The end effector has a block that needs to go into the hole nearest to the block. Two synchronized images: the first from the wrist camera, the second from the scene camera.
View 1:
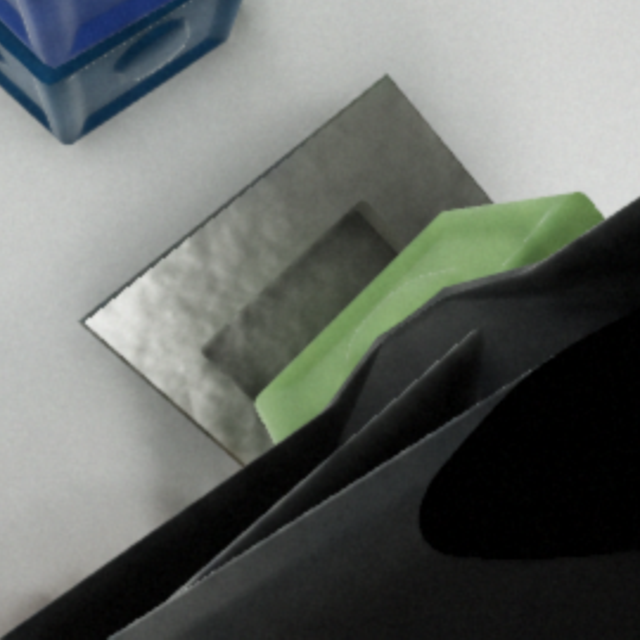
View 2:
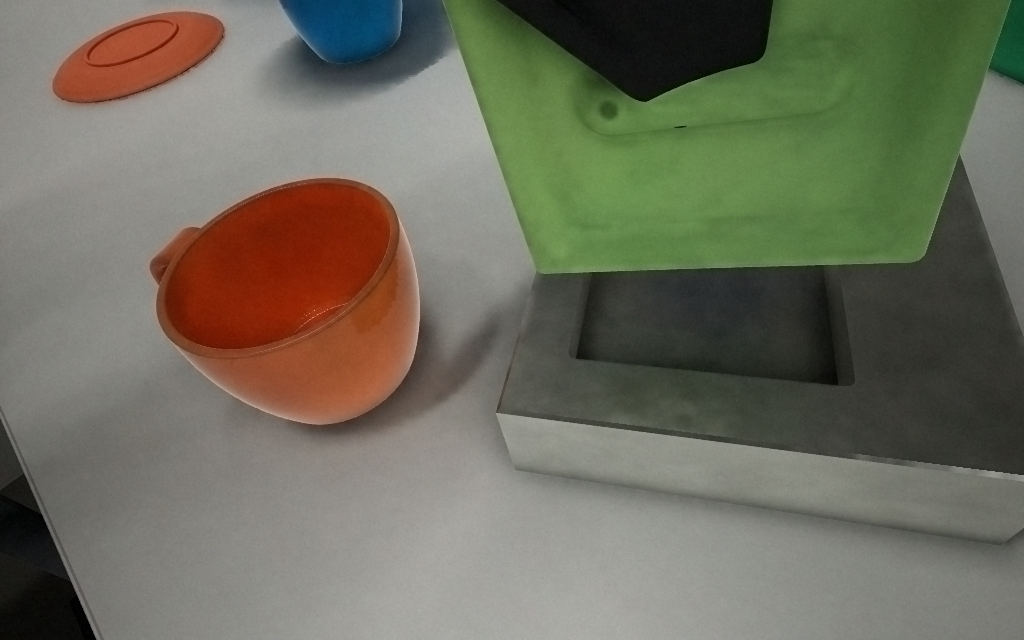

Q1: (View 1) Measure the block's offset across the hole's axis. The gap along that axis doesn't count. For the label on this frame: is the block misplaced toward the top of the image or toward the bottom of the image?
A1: Bottom

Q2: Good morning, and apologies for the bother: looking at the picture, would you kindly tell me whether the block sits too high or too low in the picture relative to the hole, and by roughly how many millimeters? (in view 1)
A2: Too low, by 6.7 mm

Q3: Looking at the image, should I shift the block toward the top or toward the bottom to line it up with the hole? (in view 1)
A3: Shift it toward the top of the image.

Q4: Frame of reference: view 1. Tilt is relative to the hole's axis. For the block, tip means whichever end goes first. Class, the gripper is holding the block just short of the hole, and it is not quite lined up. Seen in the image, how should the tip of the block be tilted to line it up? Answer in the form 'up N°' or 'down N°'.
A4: down 6°

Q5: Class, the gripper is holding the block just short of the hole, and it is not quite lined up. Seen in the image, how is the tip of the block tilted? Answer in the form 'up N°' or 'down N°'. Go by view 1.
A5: up 6°

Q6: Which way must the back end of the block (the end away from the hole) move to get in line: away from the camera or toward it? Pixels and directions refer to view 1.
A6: Away from the camera

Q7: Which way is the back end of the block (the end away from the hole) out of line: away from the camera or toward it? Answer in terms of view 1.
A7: Toward it

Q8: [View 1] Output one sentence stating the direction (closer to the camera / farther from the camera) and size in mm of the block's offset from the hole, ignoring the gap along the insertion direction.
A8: The block is 6.1 mm farther from the camera.

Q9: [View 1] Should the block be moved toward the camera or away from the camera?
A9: toward the camera

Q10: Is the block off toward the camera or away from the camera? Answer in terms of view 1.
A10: away from the camera
